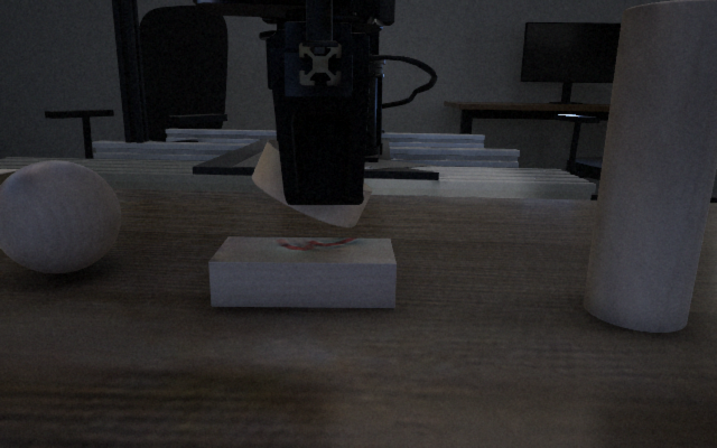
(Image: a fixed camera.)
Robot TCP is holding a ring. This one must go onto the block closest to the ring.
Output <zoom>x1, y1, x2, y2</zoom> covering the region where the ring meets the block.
<zoom>100, 40, 440, 380</zoom>
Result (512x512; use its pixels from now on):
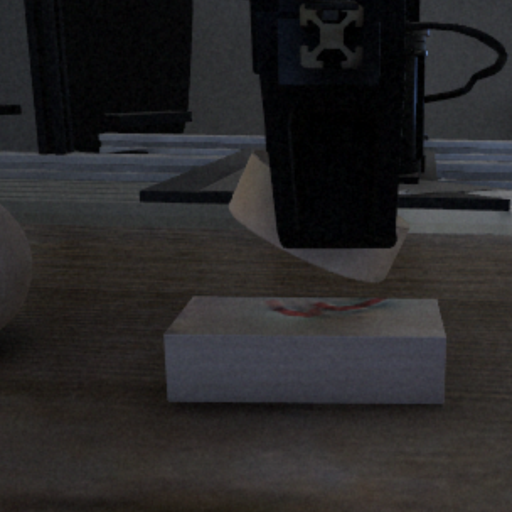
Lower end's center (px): (307, 243)
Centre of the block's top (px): (310, 314)
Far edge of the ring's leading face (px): (307, 227)
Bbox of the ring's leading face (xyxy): [227, 204, 383, 284]
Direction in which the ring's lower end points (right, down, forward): [-0.44, 0.88, 0.18]
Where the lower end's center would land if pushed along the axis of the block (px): (307, 295)

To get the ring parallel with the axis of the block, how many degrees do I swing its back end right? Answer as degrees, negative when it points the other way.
-25

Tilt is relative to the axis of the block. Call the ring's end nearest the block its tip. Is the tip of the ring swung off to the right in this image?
No.

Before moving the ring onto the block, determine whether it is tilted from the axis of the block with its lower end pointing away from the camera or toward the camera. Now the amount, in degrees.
0°

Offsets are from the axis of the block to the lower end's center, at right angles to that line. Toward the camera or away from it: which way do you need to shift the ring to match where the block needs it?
Toward

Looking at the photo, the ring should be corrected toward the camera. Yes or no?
Yes
